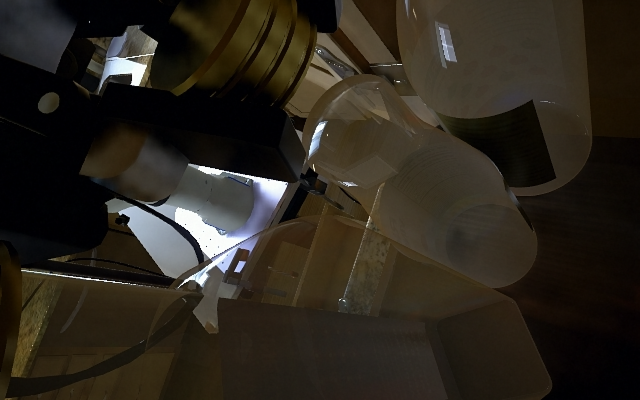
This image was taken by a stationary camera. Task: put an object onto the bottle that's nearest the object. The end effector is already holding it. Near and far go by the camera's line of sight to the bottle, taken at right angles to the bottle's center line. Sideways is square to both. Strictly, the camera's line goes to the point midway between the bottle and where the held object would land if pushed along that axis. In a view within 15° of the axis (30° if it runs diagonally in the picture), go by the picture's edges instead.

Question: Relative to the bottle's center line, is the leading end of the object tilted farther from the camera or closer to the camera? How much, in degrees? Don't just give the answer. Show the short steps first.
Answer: If it were straight, the object would be seen about 57° from end-on
It's seen about 63° from end-on
Its back end leans 63 - 57 = 6° farther from the camera, so its leading end points closer to the camera
Answer: 6° closer

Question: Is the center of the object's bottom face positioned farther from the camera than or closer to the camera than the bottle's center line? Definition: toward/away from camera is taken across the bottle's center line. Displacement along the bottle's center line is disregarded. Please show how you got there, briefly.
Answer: Leading end at x=260, y=72, bottle at x=346, y=124
Gap along the axis ≈ 30.1 mm
Pushed straight on, it lands at x=332, y=128
Its miss has a component of 9.0 px farther from the camera
Scale that way ≈ 2.52 px/mm
Offset = 9.0 / 2.52 = 3.6 mm
Answer: Farther
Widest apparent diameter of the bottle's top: 116 px
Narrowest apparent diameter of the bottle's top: 83 px
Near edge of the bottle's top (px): x=382, y=153
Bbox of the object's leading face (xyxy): [214, 7, 317, 139]
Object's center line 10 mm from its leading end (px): x=226, y=45
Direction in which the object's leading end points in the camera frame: [0.63, 0.34, 0.70]
